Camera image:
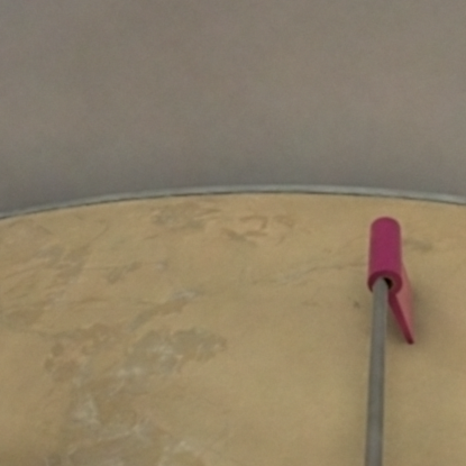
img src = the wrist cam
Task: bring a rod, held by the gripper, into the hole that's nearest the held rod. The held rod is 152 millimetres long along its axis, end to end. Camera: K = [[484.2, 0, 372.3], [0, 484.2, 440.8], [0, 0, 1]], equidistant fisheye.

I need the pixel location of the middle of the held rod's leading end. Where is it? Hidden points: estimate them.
(380, 278)
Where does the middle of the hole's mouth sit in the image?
(385, 283)
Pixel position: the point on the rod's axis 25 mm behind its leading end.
(379, 313)
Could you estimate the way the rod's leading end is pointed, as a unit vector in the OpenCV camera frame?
[0.03, -0.83, 0.55]
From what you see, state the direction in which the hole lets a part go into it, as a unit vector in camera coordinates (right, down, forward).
[0.02, -0.83, 0.56]
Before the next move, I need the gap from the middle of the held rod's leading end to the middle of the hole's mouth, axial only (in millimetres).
1.4
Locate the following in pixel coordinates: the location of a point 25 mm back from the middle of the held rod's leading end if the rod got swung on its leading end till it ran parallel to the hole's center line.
(379, 312)
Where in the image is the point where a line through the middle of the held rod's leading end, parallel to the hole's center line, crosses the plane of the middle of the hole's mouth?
(380, 277)
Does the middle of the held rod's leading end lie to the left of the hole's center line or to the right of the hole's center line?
Left
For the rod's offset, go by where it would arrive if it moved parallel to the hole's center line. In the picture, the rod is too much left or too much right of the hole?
Too much left
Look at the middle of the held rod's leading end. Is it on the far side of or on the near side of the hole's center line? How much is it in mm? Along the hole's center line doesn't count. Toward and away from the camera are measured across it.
4.1 mm to the near side
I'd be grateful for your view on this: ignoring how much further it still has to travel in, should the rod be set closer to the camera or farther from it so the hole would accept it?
farther
